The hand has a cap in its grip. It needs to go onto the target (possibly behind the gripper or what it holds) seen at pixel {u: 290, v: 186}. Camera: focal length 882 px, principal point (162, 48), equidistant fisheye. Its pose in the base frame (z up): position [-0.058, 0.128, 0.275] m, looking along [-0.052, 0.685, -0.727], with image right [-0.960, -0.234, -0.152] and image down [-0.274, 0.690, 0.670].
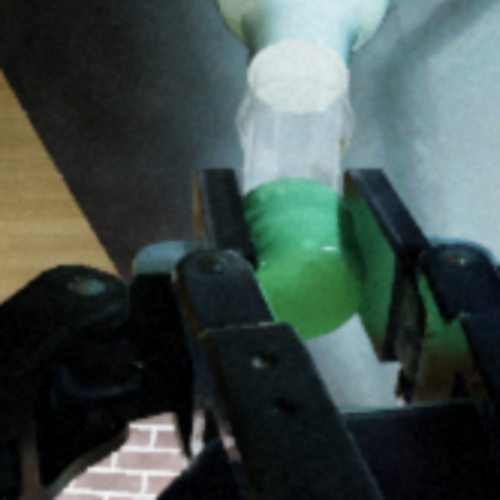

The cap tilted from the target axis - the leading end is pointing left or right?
Left

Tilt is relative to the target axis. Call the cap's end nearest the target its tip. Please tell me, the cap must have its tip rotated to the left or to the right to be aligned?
To the right.

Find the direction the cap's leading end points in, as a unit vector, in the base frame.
[0.12, 0.29, -0.95]

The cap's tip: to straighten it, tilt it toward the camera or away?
Toward, by 14°.

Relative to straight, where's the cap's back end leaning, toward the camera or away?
It's leaning toward the camera.

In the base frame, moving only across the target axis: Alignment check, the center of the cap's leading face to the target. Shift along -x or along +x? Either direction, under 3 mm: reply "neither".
neither

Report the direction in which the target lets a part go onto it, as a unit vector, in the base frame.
[0.00, 0.00, -1.00]
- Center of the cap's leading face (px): (286, 228)
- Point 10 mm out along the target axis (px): (287, 225)
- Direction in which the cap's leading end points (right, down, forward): [-0.04, -0.47, 0.88]
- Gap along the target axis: 11.0 mm
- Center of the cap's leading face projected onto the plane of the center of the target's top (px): (289, 185)
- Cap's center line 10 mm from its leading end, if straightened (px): (282, 271)
